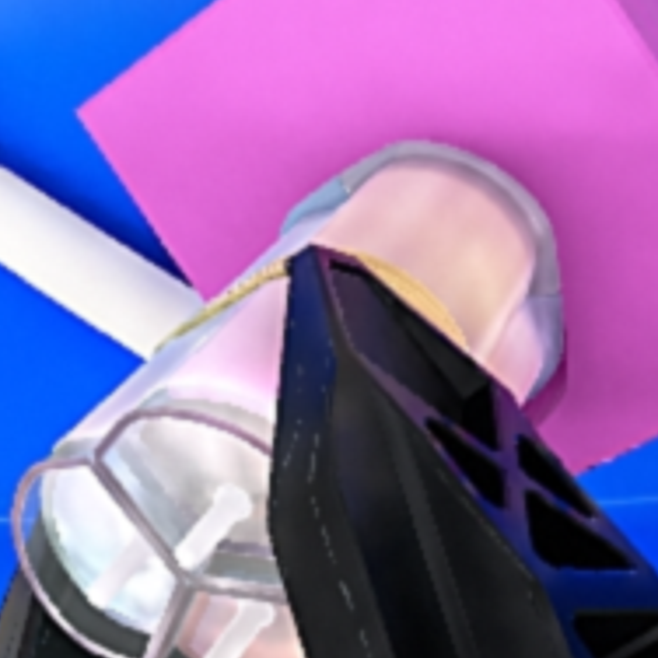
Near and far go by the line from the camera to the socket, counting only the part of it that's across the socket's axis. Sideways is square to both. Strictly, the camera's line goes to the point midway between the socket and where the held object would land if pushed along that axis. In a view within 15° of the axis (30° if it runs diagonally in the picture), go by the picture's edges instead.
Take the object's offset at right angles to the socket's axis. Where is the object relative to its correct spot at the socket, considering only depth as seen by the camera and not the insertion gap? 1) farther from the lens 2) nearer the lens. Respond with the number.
2

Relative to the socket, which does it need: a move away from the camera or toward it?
away

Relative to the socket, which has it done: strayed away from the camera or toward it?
toward

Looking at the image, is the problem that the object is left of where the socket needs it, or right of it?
It's left of it.
